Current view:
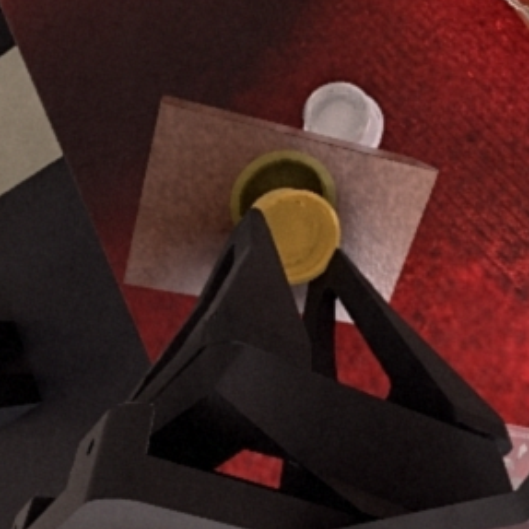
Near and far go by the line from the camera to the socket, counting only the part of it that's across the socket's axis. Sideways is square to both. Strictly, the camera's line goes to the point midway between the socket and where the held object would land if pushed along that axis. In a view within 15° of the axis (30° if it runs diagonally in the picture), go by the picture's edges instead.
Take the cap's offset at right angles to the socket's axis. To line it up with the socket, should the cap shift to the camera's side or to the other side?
the camera's side
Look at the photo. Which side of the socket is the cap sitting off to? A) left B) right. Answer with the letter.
A
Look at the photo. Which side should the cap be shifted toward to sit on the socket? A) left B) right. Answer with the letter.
B
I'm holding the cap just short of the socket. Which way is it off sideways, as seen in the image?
Left.
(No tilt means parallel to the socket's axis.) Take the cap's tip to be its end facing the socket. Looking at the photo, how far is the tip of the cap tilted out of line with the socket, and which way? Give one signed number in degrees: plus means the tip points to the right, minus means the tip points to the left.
-10°
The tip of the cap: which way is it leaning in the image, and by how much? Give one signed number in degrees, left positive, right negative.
10°
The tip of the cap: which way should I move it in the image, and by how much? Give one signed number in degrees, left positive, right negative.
-10°
